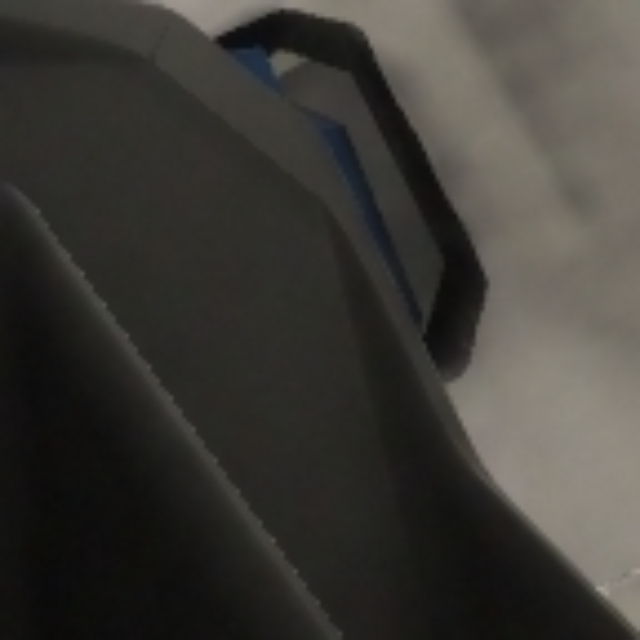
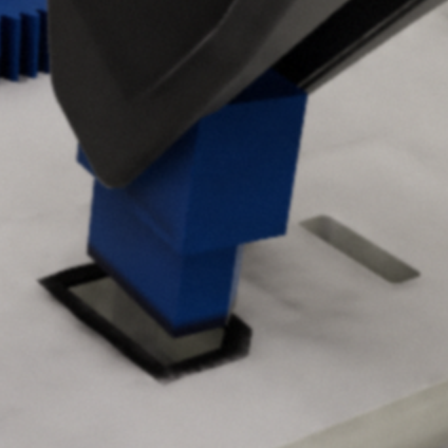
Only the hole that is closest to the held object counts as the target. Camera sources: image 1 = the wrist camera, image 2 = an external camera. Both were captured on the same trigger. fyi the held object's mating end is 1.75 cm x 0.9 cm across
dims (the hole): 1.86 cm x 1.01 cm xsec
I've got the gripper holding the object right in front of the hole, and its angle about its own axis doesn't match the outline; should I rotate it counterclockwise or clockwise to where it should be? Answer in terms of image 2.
Rotate it 5° counterclockwise.
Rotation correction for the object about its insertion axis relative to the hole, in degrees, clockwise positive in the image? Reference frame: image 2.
-5
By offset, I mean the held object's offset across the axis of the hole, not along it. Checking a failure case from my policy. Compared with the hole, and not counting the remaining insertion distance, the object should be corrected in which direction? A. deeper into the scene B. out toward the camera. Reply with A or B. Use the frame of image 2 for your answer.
A
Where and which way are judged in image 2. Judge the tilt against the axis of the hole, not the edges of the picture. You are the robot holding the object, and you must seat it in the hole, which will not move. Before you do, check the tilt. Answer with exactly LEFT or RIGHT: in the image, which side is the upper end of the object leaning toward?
RIGHT
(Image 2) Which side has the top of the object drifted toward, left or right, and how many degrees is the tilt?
Right, 2°
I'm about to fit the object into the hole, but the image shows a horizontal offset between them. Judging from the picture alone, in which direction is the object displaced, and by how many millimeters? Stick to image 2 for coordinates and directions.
Right, 1.3 mm.
